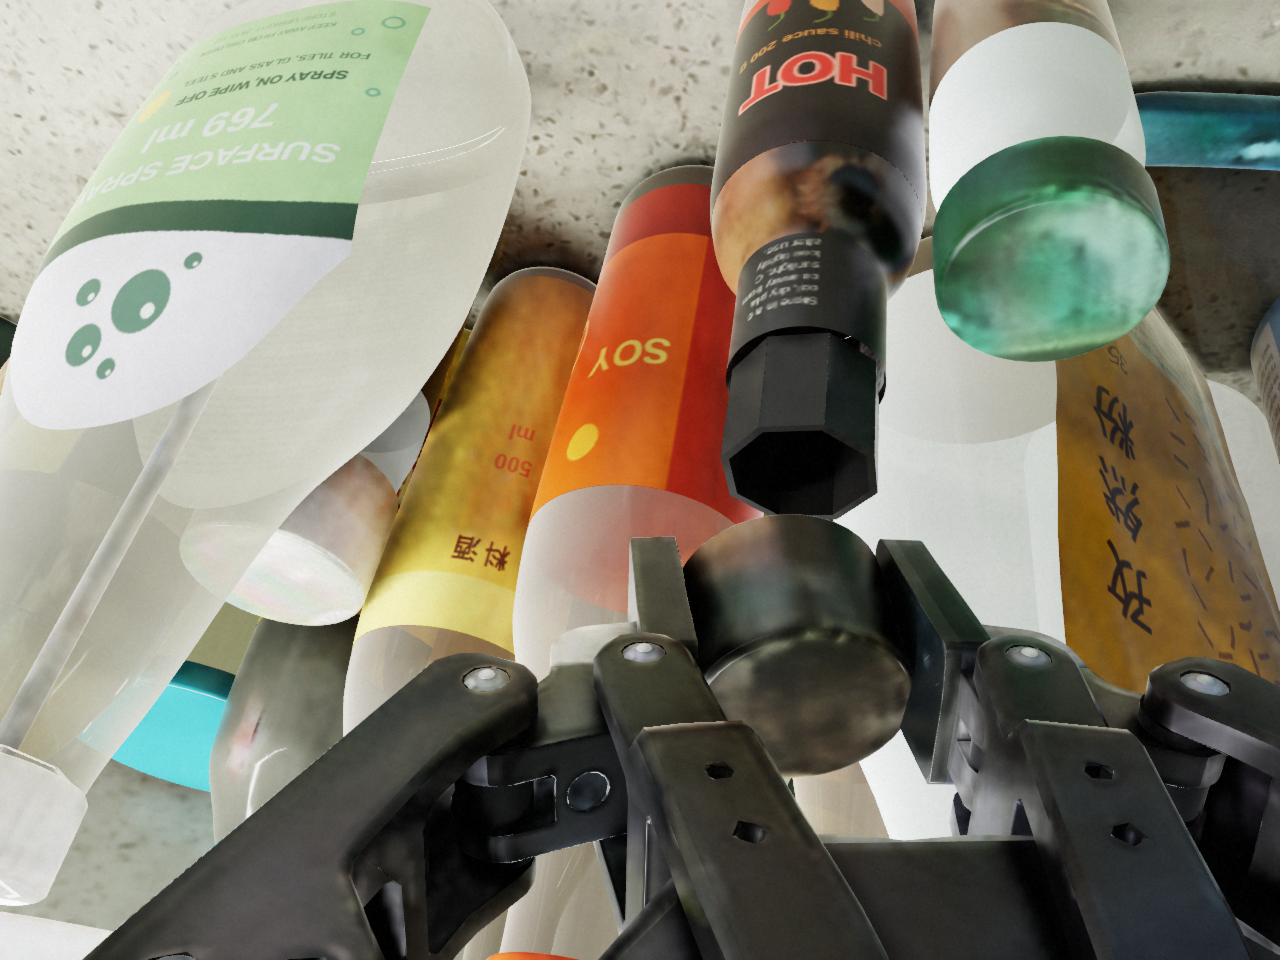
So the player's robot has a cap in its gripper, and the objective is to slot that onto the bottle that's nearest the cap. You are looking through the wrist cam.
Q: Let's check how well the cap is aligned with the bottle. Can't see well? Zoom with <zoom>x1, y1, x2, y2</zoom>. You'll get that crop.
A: <zoom>580, 320, 1080, 820</zoom>
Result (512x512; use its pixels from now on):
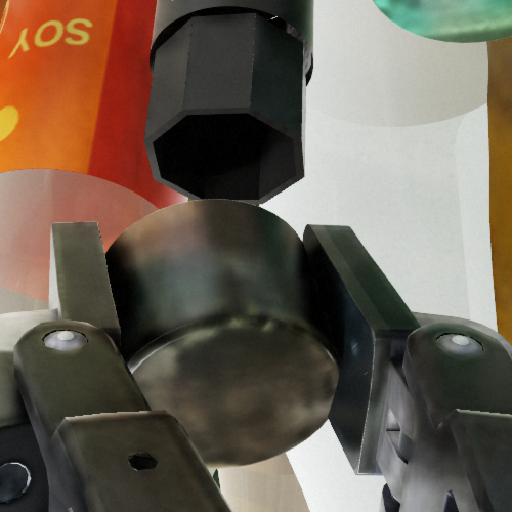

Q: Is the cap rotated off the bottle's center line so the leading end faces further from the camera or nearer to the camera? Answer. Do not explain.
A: further

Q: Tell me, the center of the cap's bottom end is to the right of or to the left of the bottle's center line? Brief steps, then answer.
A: Leading end at [201, 278], bottle at [224, 158]
Gap along the axis ≈ 23.7 mm
Pushed straight on, it lands at [211, 161]
Its miss has a component of 12.7 px to the left
Scale that way ≈ 5.87 px/mm
Offset = 12.7 / 5.87 = 2.2 mm
Answer: left

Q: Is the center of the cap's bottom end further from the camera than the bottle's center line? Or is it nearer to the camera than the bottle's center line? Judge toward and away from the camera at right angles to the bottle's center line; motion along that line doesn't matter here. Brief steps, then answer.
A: Leading end at [201, 278], bottle at [224, 158]
Gap along the axis ≈ 23.7 mm
Pushed straight on, it lands at [211, 161]
Its miss has a component of 4.6 px further from the camera
Scale that way ≈ 3.61 px/mm
Offset = 4.6 / 3.61 = 1.3 mm
Answer: further
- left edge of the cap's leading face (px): [95, 282]
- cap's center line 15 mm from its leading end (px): [215, 349]
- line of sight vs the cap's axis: 45°
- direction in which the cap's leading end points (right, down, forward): [-0.03, -0.62, 0.78]
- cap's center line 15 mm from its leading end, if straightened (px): [194, 362]
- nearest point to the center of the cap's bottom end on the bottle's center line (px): [215, 274]
